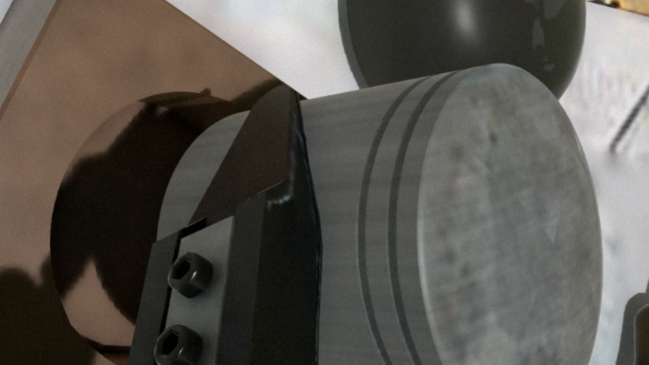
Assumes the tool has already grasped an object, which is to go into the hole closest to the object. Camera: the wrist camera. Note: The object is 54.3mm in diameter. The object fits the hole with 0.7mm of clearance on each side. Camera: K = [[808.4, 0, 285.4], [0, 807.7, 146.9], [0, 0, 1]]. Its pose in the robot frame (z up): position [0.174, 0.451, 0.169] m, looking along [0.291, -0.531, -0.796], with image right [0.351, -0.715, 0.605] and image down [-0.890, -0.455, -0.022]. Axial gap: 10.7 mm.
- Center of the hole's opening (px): [188, 233]
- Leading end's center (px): [269, 248]
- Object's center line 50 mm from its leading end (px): [502, 244]
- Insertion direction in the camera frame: [-0.61, 0.02, 0.80]
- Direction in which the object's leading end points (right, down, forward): [-0.72, 0.10, 0.69]
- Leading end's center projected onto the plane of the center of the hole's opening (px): [238, 244]
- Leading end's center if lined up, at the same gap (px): [217, 237]
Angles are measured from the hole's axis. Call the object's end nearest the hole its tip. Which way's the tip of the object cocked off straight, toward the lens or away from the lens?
Toward
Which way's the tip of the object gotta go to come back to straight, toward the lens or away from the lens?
Away
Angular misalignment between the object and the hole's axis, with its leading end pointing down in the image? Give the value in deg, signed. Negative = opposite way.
6
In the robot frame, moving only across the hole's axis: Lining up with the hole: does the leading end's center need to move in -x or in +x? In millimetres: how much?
-x, 2.6 mm
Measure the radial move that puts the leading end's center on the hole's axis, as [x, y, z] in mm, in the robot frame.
[-2.6, 12.0, 0.0]
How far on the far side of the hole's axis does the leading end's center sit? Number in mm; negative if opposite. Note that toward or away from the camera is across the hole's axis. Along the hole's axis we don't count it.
12.2
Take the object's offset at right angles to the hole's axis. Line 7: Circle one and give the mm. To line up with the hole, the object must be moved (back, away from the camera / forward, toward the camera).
Forward, toward the camera, 12.2 mm
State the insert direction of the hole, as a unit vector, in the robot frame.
[0.00, 0.00, -1.00]
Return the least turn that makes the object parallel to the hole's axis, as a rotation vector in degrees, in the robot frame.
[-6, -8, 0]
